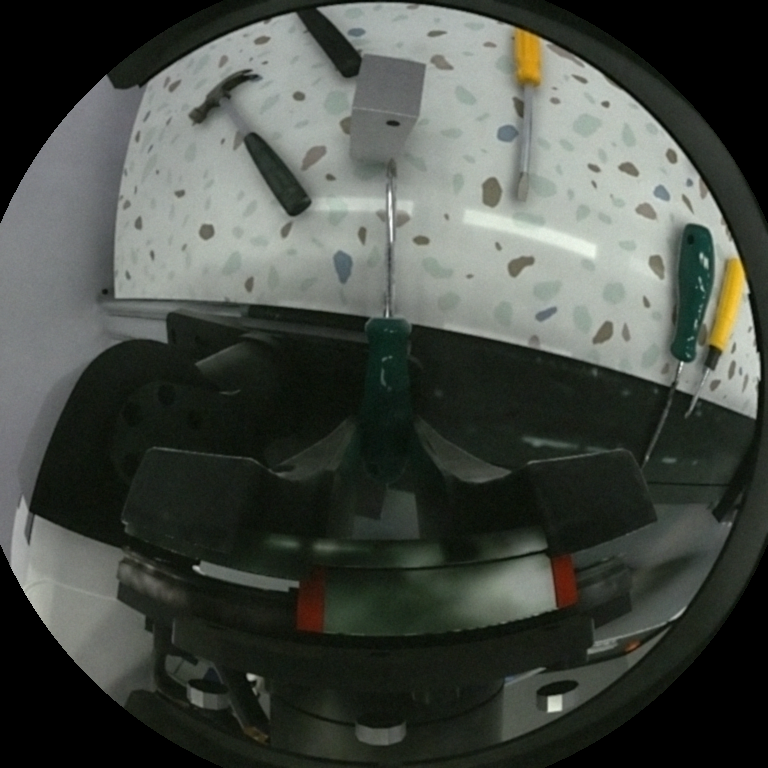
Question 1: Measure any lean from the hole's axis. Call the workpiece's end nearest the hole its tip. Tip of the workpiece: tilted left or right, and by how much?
Left by 5.9°
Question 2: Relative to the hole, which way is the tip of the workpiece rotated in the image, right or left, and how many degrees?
Left, 5.9 degrees
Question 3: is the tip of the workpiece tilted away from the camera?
yes
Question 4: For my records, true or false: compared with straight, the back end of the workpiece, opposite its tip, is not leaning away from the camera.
True
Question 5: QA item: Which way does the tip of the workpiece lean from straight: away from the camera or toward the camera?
The tip leans 1.7° away from the camera.
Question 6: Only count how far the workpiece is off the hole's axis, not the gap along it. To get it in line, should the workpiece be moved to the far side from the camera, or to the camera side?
To the camera side, 3.9 mm.
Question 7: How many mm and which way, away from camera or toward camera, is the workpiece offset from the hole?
3.9 mm away from the camera.
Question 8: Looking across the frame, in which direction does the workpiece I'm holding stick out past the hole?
To the right.
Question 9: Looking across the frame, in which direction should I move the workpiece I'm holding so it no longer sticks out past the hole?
To the left.
